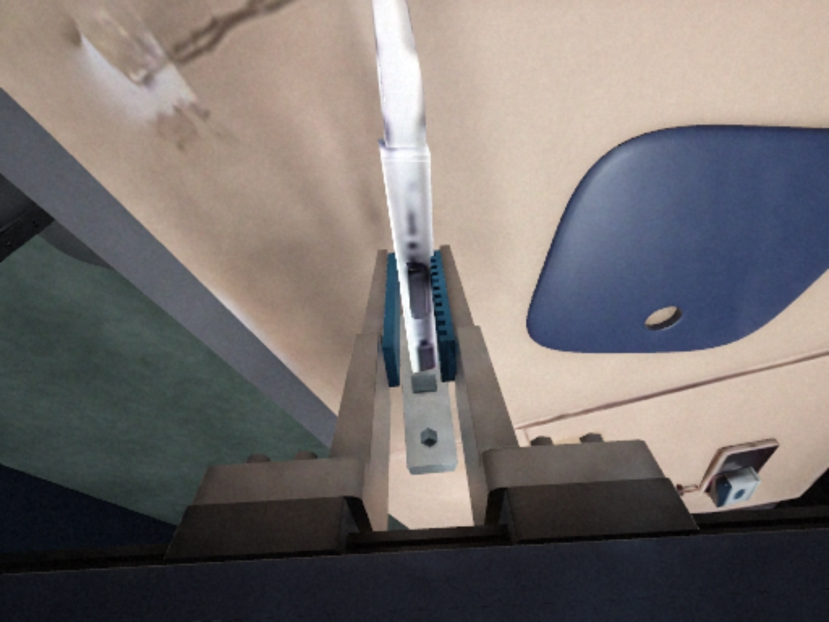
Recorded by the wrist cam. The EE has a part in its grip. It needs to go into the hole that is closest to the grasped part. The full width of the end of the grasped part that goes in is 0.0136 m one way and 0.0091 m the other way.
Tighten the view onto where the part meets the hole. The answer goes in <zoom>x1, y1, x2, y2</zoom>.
<zoom>340, 280, 510, 450</zoom>
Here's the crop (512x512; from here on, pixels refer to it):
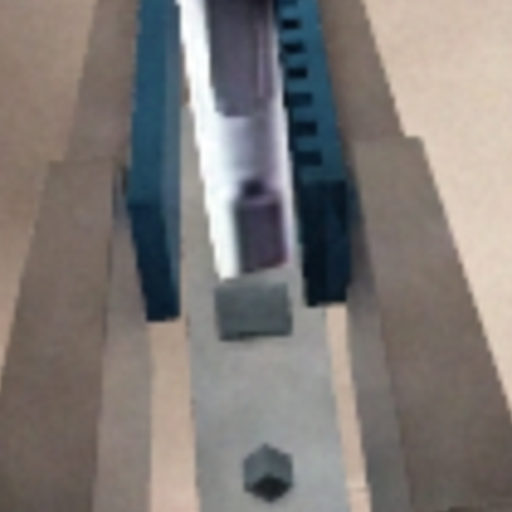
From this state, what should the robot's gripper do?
Tilt the part's tail end 7° toward the viewer, pivoting on its leading end. Twist it 6° clockwise, as seen from its tail end. Shift the part 0.7 mm to the left and 0.7 mm toward the viewer. Then guide it straight in.
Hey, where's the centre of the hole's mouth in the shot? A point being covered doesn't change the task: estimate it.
(253, 312)
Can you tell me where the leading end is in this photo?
(252, 254)
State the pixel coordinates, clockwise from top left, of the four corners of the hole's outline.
(213, 289), (288, 282), (293, 335), (217, 341)
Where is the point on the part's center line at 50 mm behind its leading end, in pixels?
(240, 88)
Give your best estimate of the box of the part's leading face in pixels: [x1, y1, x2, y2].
[211, 226, 293, 282]
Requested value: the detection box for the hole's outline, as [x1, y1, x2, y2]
[213, 282, 293, 341]
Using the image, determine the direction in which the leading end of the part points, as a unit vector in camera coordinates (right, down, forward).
[0.06, 0.59, 0.80]
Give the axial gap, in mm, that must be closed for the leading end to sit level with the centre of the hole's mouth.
Hard to tell from this far: about 11 to 34 mm. A closer look would help.
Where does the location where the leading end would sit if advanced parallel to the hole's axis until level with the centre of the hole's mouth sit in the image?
(256, 308)
